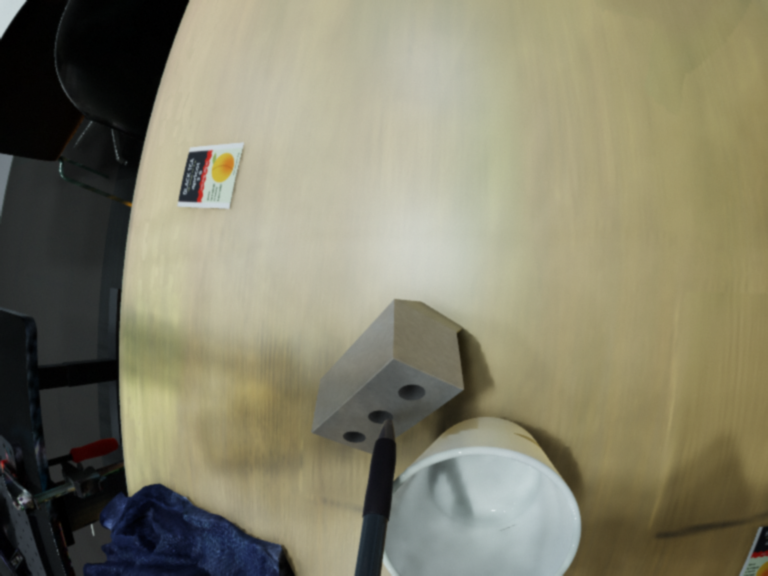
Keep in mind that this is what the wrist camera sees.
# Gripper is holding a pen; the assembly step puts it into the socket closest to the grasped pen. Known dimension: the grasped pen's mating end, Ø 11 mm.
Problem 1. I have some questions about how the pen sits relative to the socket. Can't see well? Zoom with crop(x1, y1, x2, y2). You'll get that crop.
crop(340, 410, 450, 520)
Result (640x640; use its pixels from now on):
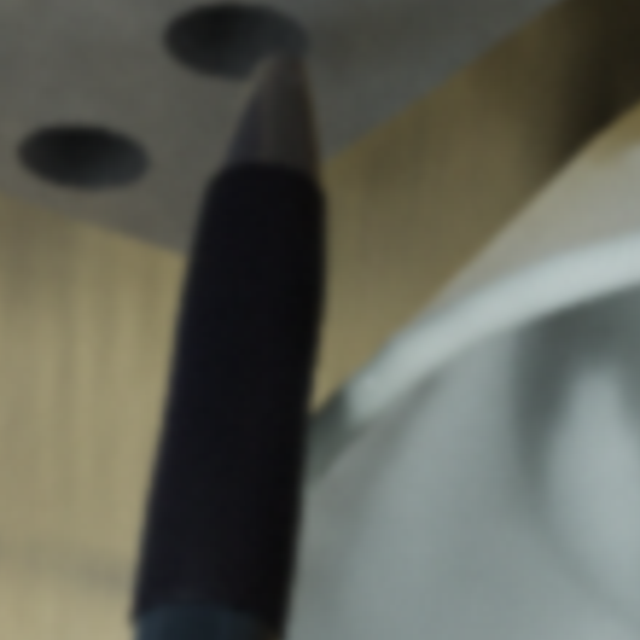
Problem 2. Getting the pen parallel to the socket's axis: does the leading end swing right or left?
left
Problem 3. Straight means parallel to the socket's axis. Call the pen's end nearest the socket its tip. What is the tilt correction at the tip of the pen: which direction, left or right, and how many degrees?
Left, 5°
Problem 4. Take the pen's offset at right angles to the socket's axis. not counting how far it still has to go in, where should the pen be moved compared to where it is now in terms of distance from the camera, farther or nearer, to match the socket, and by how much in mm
nearer, 1.7 mm
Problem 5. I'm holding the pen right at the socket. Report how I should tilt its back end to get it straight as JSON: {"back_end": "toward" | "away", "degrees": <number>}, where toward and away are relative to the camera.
{"back_end": "away", "degrees": 8}
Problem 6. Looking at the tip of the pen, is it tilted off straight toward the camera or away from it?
Away
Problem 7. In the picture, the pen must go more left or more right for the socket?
More left
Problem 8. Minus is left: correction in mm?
-4.0 mm
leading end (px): (283, 66)
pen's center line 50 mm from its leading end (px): (209, 594)
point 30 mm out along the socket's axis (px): (221, 366)
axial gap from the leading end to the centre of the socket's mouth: 1.3 mm
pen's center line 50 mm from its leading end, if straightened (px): (264, 634)
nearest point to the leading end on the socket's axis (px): (235, 54)
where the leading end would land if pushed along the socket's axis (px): (283, 54)
